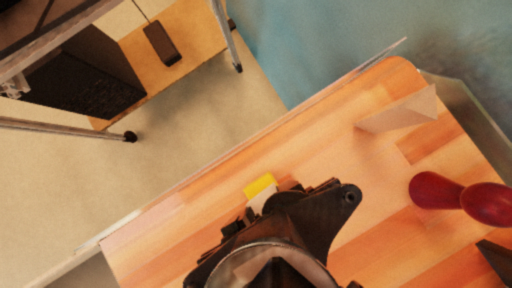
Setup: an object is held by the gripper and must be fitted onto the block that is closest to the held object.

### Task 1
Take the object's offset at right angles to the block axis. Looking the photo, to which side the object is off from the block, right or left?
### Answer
Right

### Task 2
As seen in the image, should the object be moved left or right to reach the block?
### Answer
Left

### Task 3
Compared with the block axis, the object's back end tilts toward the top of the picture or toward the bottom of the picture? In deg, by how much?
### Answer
Unclear from this view: somewhere between 9 deg up and 27 deg down. I'd look again from closer, or from another side.

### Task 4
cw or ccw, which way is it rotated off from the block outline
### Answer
ccw

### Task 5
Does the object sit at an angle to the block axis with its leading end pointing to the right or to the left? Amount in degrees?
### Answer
Unclear from this view: somewhere between 6 deg left and 30 deg right. A closer look or another angle would help.

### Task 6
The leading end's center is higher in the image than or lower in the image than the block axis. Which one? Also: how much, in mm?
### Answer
Lower, 7 mm

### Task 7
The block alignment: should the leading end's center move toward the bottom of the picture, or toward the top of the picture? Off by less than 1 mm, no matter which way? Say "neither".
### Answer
Up
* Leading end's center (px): [270, 205]
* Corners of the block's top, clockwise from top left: [242, 189], [269, 172], [287, 200], [259, 217]
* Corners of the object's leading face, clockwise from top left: [247, 201], [273, 181], [294, 209], [268, 229]
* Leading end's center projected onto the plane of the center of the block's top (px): [270, 202]
